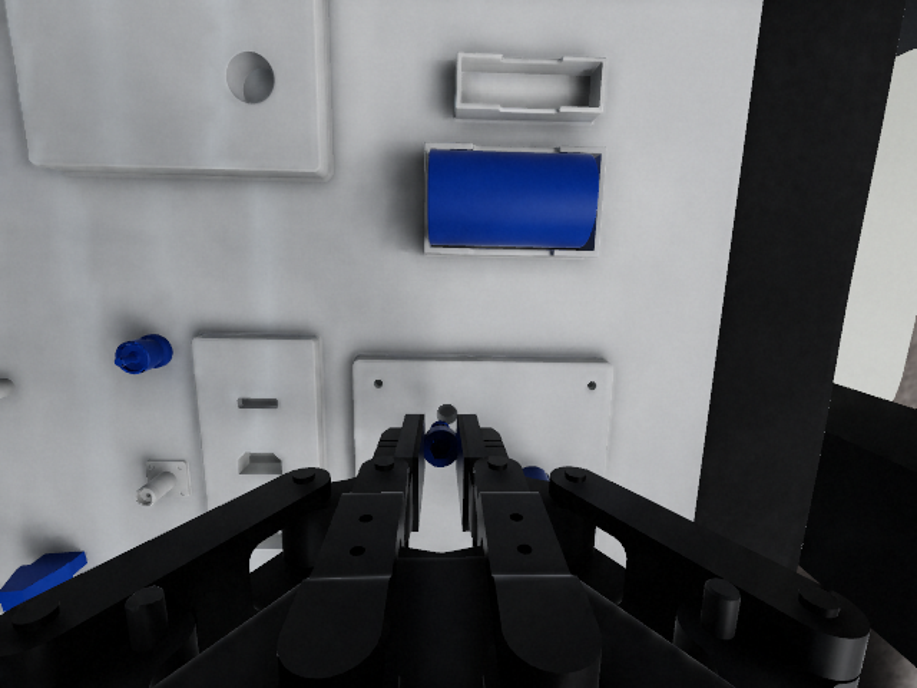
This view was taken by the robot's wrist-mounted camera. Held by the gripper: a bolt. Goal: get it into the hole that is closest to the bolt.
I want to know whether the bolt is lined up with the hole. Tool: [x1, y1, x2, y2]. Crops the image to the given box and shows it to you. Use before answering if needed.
[380, 370, 530, 520]
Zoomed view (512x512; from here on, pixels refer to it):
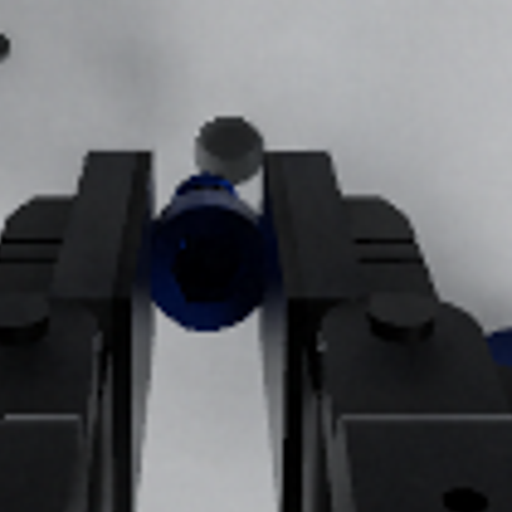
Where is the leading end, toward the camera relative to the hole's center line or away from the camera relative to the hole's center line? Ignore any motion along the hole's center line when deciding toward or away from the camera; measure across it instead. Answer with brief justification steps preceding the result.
Leading end at [205, 206], hole at [228, 152]
Gap along the axis ≈ 13.5 mm
Pushed straight in, it lands at [206, 165]
Its miss has a component of 13.8 px away from the camera
Scale that way ≈ 7.59 px/mm
Offset = 13.8 / 7.59 = 1.8 mm
Final answer: Away
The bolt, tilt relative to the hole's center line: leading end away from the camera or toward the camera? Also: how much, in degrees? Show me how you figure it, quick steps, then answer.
If it were straight, the bolt would be seen about 22° from end-on
It's seen about 12° from end-on
Its tail end leans 22 - 12 = 10° toward the camera, so its leading end points away from the camera
Final answer: Away, 10°
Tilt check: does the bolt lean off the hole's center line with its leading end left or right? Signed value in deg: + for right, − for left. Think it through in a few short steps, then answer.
Leading end at [205, 206]
20 mm back along its center line: [207, 248]
If it were straight, that would be at [202, 280]
The difference has a component of 4.5 px right
At about 9.68 px/mm, that's 4.5 / 9.68 = 0.5 mm
Its tail end leans asin(0.5 / 20) = 1° that way, so its leading end points left
Final answer: -1
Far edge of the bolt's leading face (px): [204, 241]
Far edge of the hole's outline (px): [228, 185]
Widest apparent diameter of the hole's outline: 71 px
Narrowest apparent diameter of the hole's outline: 66 px
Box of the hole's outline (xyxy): [192, 118, 263, 185]
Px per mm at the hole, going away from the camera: 7.6
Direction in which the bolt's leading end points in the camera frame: [-0.05, -0.02, 1.00]
